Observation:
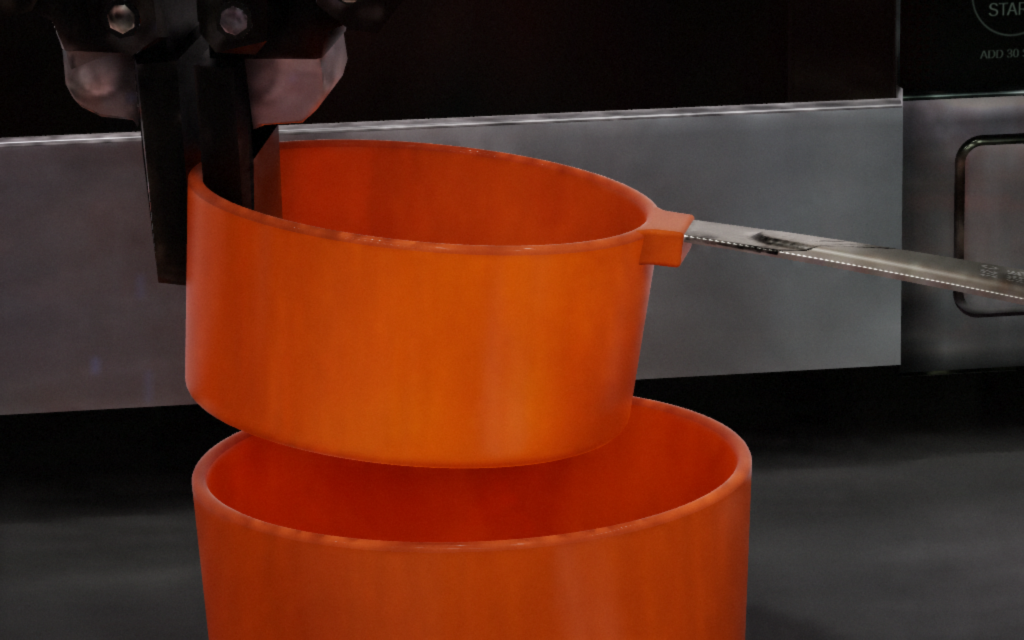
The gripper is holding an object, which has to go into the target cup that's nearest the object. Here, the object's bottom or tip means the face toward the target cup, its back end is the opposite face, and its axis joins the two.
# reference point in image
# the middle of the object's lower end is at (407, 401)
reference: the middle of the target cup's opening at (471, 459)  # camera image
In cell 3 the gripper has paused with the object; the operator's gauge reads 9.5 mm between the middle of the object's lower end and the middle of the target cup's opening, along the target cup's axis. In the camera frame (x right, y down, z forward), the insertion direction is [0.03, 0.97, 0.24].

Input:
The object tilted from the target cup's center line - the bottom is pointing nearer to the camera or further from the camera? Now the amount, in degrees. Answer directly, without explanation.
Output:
further, 1°
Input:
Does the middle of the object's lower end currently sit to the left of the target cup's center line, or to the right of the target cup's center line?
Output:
left
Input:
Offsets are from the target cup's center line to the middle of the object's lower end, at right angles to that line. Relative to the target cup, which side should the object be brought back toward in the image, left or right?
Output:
Right
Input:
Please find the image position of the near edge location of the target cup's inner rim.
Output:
(478, 541)
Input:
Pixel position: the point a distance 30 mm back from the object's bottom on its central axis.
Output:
(423, 217)
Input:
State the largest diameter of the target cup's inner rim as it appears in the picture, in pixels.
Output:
530 px
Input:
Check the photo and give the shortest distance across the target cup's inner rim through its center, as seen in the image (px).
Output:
151 px
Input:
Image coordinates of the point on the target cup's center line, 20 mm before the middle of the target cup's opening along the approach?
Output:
(467, 336)
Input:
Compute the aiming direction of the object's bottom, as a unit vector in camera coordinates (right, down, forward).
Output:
[-0.09, 0.96, 0.25]
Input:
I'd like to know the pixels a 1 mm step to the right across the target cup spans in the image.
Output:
6.3
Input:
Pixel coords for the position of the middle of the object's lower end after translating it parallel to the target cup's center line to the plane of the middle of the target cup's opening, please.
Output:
(409, 459)
